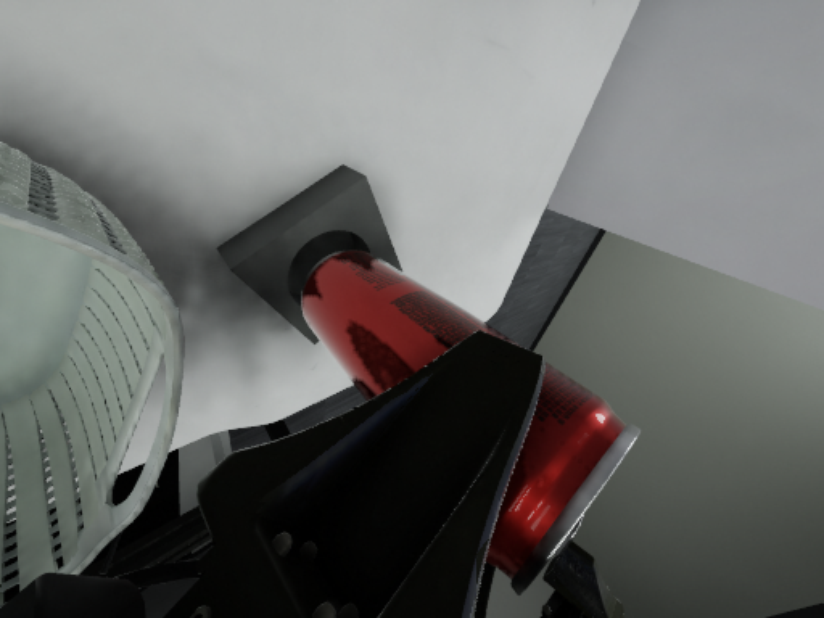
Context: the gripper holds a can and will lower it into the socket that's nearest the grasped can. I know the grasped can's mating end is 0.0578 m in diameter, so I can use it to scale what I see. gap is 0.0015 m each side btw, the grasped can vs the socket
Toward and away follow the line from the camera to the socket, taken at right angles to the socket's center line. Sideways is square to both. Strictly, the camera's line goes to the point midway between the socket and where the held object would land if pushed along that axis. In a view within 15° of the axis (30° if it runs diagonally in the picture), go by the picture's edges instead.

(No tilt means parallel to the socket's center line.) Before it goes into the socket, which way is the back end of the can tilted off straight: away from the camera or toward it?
The back end is tilted 8° toward the camera.
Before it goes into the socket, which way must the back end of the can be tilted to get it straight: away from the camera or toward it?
The back end must be tilted 8° away from the camera.
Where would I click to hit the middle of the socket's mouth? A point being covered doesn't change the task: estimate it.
(333, 274)
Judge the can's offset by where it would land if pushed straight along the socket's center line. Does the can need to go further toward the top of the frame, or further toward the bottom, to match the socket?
Further toward the top
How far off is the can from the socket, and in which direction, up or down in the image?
3.3 mm down
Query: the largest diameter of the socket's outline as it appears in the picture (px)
92 px
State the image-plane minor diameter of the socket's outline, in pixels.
72 px
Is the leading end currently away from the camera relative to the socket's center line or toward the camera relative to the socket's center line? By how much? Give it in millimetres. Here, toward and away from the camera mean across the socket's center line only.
Toward, 2.7 mm
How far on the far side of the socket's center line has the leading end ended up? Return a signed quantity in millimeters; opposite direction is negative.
-2.7
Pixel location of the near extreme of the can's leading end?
(314, 263)
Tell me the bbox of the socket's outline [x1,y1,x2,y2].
[287, 230, 371, 312]
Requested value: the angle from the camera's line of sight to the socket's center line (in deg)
40°
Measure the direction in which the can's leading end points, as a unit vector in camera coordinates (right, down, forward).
[-0.60, -0.45, 0.66]
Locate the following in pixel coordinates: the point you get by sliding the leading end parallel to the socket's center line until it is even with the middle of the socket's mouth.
(327, 275)
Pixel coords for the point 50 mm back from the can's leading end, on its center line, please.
(387, 331)
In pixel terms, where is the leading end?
(343, 291)
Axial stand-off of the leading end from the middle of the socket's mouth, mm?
20.9 mm
